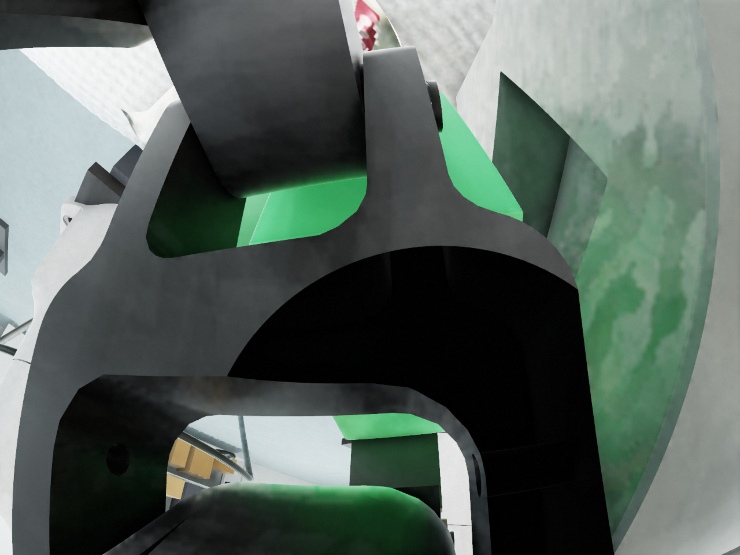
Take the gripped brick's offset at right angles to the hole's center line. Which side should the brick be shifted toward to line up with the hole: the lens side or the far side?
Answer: the lens side
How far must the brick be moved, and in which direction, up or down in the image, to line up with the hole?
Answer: 2.9 mm up
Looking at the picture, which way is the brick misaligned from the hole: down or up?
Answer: Down
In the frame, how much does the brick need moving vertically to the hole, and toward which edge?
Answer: 2.9 mm, toward the top edge
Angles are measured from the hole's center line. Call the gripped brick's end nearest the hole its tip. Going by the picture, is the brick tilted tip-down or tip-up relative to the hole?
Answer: tip-up
